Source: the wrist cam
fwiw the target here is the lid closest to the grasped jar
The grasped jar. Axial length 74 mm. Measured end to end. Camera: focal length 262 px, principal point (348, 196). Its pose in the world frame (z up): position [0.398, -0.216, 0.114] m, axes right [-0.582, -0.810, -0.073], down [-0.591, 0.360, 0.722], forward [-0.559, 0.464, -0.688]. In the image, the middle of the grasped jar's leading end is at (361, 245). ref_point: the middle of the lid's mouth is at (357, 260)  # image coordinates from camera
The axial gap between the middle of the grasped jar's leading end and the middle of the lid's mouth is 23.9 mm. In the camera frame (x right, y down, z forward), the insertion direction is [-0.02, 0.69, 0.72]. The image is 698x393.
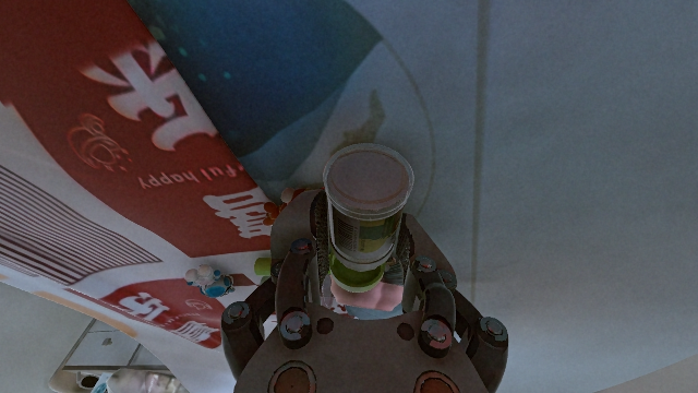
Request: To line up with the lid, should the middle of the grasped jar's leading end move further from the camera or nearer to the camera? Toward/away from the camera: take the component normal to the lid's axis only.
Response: further
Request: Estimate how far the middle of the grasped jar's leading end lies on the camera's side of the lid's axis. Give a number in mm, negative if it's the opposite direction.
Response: +2.3
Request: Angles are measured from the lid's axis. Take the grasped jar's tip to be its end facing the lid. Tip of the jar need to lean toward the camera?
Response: Yes
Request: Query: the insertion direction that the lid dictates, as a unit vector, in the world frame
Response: [-0.80, 0.60, 0.00]
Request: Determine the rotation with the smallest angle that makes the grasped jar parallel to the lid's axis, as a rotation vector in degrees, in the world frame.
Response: [4, 5, 0]
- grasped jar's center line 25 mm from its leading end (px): (363, 227)
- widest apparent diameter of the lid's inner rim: 50 px
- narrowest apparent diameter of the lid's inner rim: 44 px
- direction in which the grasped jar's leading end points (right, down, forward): [-0.01, 0.61, 0.79]
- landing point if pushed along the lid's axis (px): (359, 263)
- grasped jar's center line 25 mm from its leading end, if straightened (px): (363, 223)
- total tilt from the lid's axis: 6°
